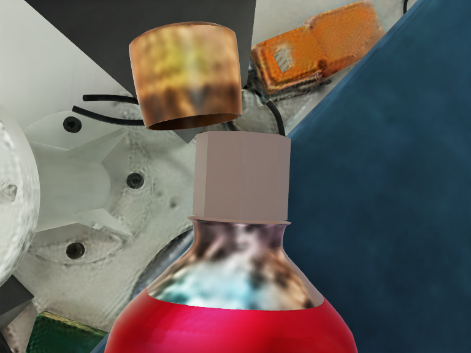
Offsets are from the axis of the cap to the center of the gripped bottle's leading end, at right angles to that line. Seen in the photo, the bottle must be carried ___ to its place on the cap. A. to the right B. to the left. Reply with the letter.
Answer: B
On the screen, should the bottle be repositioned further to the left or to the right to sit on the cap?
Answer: It should be repositioned further to the left.
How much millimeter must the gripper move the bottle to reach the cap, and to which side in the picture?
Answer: 13.0 mm to the left
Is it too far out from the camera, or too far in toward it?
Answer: Too far in toward the camera, 12.1 mm.
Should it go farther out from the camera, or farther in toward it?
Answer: Farther out from the camera, 12.1 mm.
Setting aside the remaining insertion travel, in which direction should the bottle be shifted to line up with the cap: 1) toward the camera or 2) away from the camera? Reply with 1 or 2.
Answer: 2
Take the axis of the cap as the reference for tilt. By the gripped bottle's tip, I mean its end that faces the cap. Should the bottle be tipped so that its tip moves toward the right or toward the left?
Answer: Its tip should move toward the left.
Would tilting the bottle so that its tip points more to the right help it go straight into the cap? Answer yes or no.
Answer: no
